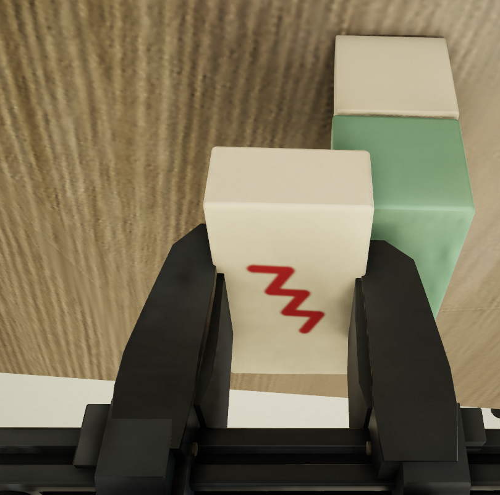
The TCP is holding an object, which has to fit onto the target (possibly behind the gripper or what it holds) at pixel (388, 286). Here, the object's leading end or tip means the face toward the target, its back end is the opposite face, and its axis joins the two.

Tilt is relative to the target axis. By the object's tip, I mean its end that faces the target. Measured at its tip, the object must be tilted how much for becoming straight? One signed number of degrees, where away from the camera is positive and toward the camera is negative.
-4°
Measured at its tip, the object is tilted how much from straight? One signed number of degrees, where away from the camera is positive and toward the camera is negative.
+4°
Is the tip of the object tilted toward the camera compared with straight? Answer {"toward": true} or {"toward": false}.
{"toward": false}
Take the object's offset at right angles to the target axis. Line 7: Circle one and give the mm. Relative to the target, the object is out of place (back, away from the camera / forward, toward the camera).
Forward, toward the camera, 20.3 mm
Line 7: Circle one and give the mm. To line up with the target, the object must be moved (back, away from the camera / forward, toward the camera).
Back, away from the camera, 20.3 mm
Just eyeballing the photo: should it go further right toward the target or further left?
It should go further right.
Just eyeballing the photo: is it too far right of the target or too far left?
It's too far left.
